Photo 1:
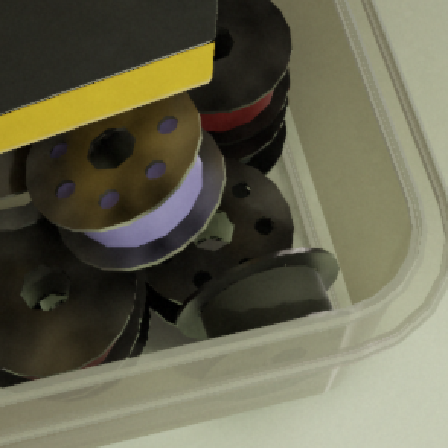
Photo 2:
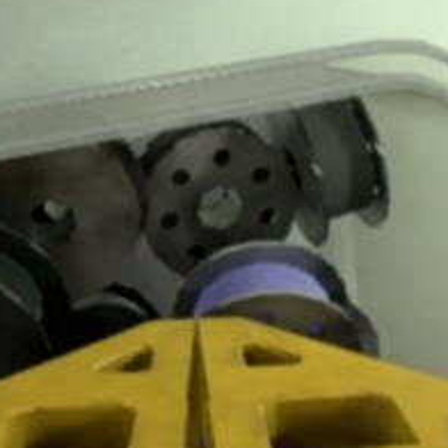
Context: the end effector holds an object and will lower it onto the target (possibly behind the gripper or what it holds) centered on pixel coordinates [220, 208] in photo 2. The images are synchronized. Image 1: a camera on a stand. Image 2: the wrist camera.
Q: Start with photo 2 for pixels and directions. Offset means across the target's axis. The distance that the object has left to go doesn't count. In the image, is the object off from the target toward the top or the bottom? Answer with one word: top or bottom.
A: bottom
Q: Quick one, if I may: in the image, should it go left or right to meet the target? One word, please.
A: left
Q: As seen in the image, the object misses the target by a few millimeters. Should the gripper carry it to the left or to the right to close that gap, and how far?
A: To the left, 1.3 mm
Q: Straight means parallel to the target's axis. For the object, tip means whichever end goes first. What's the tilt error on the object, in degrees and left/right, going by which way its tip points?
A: 9° right
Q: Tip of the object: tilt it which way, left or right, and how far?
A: 9° to the left
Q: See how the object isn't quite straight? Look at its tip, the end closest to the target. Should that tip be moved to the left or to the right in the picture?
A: Left
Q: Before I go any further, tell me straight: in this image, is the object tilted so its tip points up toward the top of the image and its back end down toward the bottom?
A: Yes
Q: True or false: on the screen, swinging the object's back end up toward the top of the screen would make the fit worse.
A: False
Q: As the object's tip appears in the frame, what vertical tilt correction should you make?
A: Tip tilted down
